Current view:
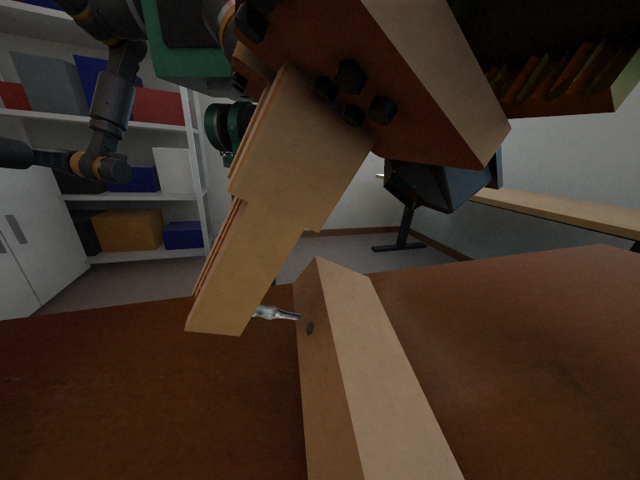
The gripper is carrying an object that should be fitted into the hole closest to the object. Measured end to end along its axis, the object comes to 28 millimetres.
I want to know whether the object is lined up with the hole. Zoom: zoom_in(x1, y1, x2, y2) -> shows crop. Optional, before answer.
zoom_in(240, 280, 340, 380)
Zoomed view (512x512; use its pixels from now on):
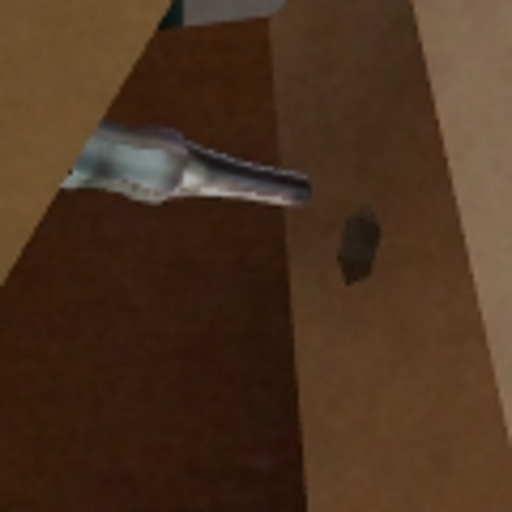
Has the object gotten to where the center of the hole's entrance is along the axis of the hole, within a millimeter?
no
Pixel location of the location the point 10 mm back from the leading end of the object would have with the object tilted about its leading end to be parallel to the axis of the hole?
(171, 159)
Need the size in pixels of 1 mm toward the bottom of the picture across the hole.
15.3
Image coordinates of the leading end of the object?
(305, 191)
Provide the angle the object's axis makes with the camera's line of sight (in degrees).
59
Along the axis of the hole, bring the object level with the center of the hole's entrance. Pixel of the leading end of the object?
(377, 209)
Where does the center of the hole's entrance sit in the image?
(358, 244)
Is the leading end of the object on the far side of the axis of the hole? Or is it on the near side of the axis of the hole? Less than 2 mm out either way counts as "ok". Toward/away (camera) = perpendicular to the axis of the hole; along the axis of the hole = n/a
ok
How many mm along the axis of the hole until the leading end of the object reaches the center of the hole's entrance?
6.0 mm
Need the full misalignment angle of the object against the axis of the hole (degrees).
4
